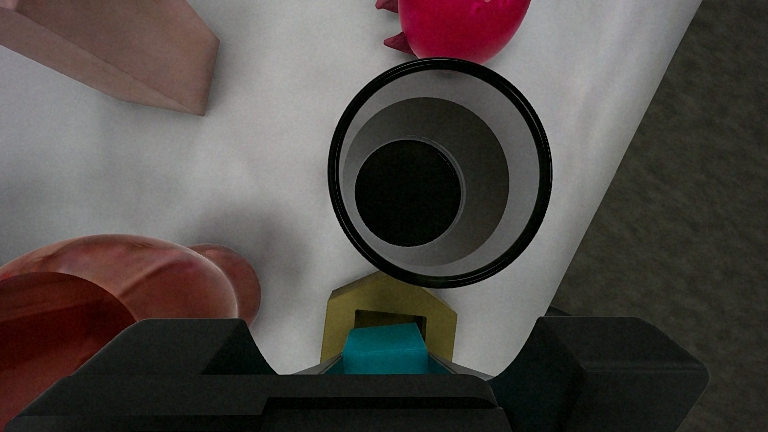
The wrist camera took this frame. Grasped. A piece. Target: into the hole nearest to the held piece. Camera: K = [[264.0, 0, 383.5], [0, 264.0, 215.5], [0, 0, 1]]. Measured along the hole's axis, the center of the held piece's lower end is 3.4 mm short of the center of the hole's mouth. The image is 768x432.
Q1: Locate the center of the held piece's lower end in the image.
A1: (387, 356)
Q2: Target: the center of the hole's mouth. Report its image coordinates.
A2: (389, 346)
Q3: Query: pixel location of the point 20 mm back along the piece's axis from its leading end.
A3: (388, 371)
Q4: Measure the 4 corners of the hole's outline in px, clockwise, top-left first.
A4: (355, 309), (429, 316), (421, 382), (347, 376)
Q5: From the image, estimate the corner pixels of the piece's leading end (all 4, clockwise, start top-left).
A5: (349, 328), (419, 321), (424, 383), (354, 391)
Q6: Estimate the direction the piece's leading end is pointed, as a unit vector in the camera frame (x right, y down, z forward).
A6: [-0.04, 0.08, 1.00]
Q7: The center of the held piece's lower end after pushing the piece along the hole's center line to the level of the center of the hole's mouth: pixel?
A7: (386, 353)
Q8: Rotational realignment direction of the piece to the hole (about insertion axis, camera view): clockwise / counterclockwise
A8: clockwise
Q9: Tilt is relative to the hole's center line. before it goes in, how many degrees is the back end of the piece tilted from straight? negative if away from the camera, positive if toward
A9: +4.3°
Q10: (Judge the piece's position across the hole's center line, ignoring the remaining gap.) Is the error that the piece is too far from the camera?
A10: Yes
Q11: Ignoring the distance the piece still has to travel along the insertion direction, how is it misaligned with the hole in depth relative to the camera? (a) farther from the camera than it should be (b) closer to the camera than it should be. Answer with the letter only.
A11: a
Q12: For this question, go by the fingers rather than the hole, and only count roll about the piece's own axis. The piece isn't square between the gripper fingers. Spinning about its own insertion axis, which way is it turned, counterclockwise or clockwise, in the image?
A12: counterclockwise
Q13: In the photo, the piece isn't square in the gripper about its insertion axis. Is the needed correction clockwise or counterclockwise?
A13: Clockwise
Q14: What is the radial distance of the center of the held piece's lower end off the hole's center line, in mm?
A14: 5.0 mm
